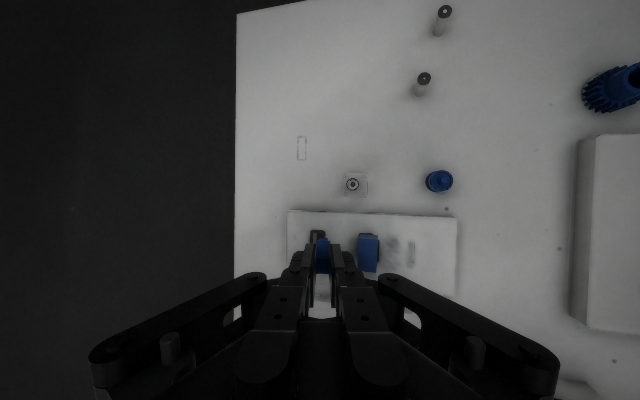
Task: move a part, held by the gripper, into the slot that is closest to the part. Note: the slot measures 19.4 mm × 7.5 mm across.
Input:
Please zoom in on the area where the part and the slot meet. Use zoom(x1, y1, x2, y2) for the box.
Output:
zoom(270, 210, 370, 310)
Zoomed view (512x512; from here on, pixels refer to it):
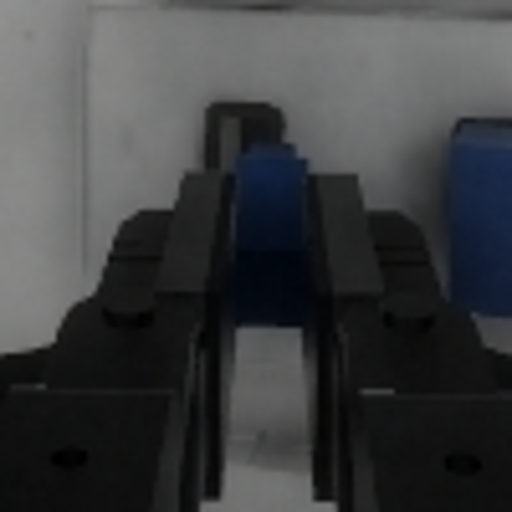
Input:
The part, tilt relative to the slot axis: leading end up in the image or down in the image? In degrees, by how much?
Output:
8° up
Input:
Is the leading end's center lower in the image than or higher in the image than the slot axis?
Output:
Lower
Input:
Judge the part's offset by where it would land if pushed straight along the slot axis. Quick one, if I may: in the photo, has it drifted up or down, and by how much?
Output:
Down, 1.8 mm
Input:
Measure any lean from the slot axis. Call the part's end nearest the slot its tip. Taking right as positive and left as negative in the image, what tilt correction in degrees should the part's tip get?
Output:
14°
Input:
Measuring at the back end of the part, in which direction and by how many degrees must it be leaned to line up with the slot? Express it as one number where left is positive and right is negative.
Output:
+14°
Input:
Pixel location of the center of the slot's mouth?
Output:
(243, 184)
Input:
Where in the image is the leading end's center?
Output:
(270, 204)
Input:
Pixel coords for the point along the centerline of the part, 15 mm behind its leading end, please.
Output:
(269, 248)
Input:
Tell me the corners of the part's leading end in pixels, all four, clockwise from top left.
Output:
(249, 141), (295, 143), (290, 266), (245, 264)
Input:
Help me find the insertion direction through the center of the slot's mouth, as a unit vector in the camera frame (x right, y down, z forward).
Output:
[0.26, -0.02, 0.97]
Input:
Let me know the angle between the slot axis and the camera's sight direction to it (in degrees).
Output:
20
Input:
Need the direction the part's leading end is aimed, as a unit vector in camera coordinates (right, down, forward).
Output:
[0.01, -0.17, 0.99]
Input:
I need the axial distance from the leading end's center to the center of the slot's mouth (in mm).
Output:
3.3
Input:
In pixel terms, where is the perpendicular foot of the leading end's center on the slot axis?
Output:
(236, 189)
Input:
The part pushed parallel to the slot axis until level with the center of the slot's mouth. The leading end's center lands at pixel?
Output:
(275, 199)
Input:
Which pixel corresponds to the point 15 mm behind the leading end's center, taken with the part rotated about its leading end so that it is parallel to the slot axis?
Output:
(240, 230)
